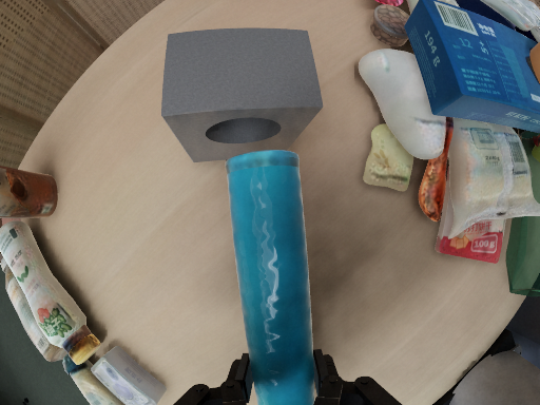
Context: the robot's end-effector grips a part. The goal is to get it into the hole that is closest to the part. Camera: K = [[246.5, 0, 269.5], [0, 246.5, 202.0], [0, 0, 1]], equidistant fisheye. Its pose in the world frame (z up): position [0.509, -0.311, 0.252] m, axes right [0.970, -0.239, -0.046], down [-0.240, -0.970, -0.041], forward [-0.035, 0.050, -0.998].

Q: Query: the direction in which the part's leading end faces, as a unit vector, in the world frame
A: [0.14, 0.99, 0.03]

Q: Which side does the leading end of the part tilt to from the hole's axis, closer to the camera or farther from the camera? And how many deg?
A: 2 degrees closer

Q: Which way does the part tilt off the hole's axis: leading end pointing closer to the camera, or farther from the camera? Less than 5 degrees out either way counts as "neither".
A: neither

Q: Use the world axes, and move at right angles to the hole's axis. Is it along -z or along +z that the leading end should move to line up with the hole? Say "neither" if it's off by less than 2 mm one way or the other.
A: neither

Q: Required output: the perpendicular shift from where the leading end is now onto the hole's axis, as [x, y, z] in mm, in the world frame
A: [-10.2, 1.5, 0.1]

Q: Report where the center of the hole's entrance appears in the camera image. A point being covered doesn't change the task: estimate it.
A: (243, 132)

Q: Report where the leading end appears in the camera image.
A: (261, 157)

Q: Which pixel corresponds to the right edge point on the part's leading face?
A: (297, 154)

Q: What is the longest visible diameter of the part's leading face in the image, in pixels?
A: 73

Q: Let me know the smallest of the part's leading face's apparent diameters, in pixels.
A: 15

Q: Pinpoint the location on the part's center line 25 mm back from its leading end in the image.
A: (265, 197)

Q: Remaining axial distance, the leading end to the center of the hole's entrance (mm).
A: 18 mm

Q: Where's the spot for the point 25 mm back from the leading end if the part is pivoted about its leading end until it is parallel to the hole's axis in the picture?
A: (265, 197)

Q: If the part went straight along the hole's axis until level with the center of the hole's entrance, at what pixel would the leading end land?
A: (259, 130)

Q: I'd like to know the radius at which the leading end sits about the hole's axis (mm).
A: 10
